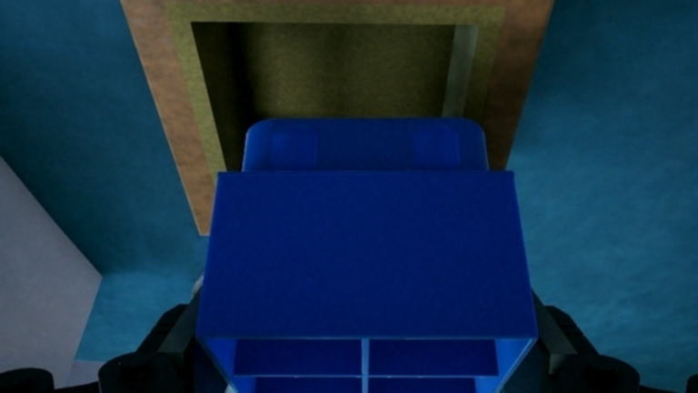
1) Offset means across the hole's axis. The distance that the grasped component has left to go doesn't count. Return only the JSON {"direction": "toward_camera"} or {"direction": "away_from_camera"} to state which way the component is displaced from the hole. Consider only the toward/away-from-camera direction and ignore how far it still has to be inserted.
{"direction": "away_from_camera"}

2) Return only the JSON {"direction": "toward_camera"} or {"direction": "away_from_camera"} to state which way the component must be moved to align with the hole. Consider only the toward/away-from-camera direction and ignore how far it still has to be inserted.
{"direction": "toward_camera"}

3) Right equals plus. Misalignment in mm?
8.2 mm

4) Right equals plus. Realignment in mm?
-8.2 mm

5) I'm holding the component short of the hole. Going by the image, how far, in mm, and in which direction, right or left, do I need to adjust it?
8.2 mm, left

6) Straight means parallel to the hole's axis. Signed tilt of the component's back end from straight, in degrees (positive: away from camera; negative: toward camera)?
+7°
